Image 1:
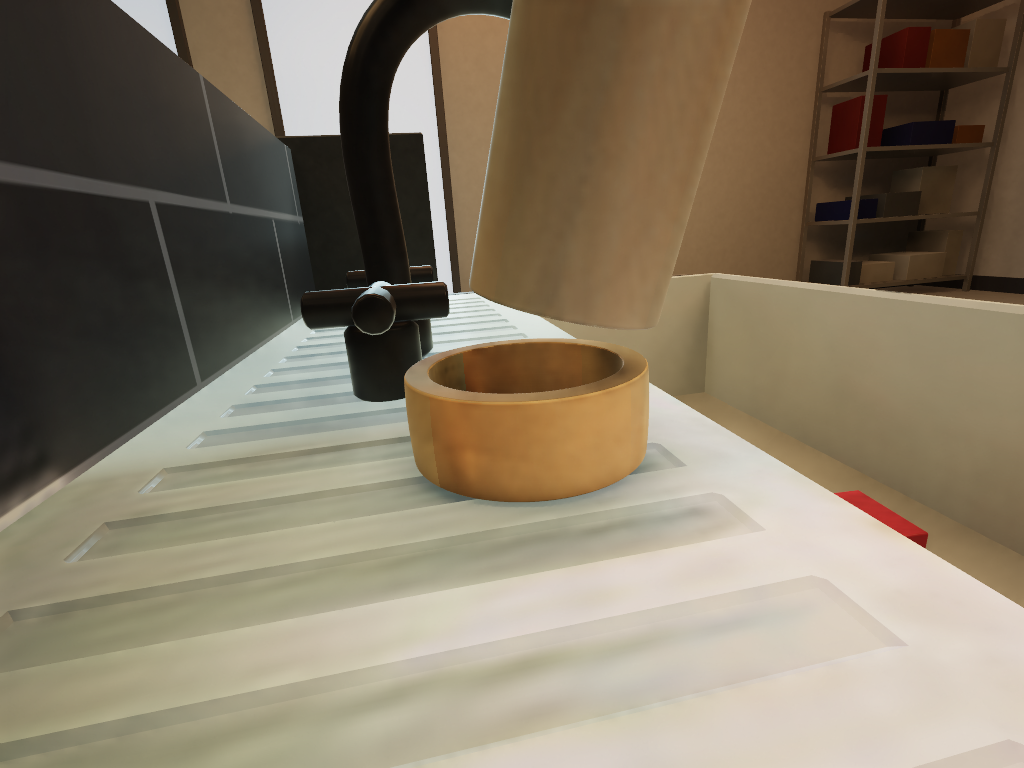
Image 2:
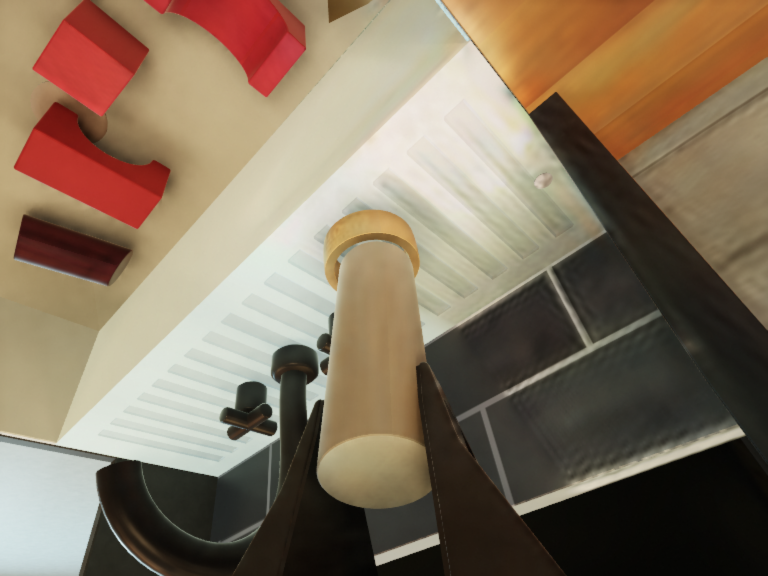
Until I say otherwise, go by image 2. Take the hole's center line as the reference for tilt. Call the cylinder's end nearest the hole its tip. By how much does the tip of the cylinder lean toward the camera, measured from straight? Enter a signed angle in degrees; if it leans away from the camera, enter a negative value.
-14°
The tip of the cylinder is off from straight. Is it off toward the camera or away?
away
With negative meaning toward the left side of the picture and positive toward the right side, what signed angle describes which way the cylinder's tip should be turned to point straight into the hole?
-5°
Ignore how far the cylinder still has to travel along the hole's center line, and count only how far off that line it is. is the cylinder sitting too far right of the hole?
yes
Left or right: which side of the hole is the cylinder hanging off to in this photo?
right
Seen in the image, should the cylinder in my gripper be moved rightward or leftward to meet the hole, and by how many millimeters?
Leftward, 1 mm
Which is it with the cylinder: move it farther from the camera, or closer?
Move it farther from the camera, 8 mm.
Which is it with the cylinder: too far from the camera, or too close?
Too close to the camera, 8 mm.
